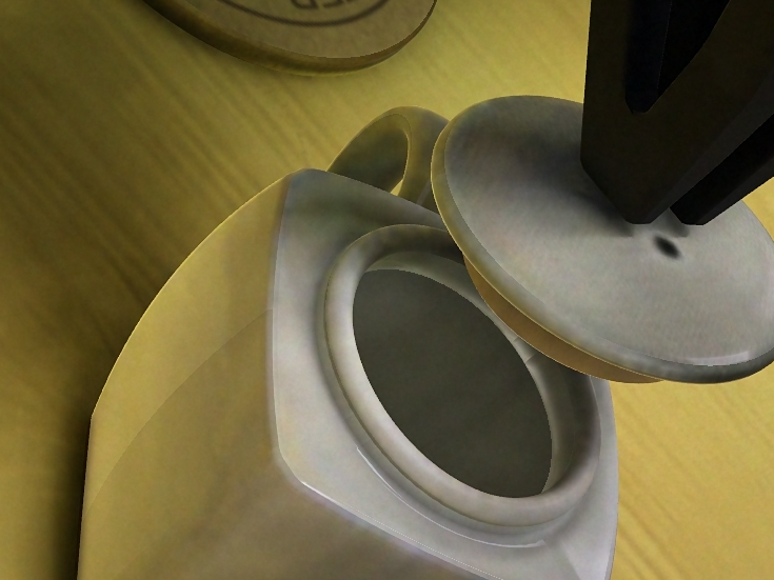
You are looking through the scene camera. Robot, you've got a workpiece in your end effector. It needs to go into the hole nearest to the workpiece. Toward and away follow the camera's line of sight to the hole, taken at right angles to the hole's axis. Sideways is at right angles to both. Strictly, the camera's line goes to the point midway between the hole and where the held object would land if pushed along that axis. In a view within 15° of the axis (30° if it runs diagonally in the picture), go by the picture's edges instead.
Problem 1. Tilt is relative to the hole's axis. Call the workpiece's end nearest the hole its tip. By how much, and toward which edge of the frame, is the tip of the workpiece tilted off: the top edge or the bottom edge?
16° toward the bottom edge
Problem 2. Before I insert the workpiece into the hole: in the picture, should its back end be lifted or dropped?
Dropped
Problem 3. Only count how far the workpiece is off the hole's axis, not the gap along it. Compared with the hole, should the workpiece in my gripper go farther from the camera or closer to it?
It should go closer to the camera.
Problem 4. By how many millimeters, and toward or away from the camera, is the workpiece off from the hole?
10.5 mm away from the camera.
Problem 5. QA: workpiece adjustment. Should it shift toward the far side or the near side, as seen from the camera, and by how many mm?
Near side, 10.5 mm
